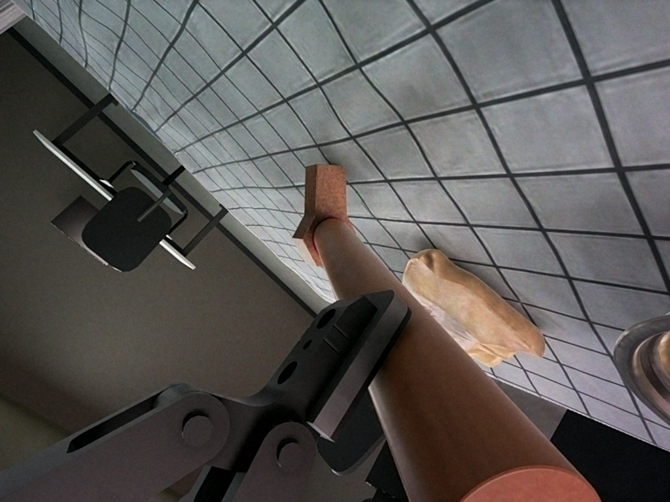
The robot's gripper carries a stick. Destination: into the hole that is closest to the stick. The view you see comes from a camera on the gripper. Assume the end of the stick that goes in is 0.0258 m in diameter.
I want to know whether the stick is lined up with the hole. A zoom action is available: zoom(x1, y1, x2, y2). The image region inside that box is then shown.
zoom(290, 160, 460, 330)
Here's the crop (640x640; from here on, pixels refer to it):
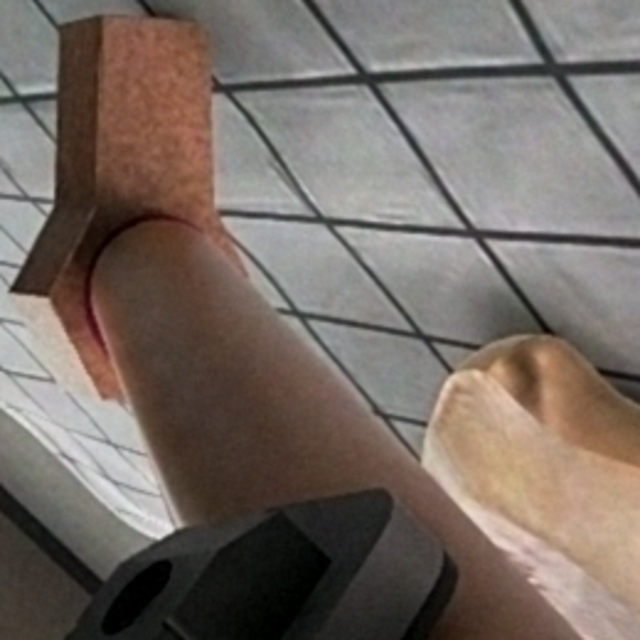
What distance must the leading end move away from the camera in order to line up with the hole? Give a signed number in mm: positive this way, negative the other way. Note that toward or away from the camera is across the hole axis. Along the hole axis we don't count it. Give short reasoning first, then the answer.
Leading end at (160,289), hole at (157,295)
Gap along the axis ≈ 7.3 mm
Pushed straight in, it lands at (142,287)
Its miss has a component of 15.2 px towards the camera
Scale that way ≈ 4.71 px/mm
Offset = 15.2 / 4.71 = 3.2 mm
Answer: 3.2
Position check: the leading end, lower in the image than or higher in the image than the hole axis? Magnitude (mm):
Higher, 1.1 mm
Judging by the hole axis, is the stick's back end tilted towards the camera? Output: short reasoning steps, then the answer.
Leading end at (160,289)
50 mm back along its center line: (197,349)
If it were straight, that would be at (311,304)
The difference has a component of 95.6 px towards the camera
At about 5.53 px/mm, that's 95.6 / 5.53 = 17.3 mm
Its back end leans asin(17.3 / 50) = 20° that way, so its leading end points away from the camera
Answer: Yes
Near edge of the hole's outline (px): (90,288)
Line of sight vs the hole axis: 28 deg
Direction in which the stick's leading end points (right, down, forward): [-0.12, -0.21, 0.97]
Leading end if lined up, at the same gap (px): (175,297)
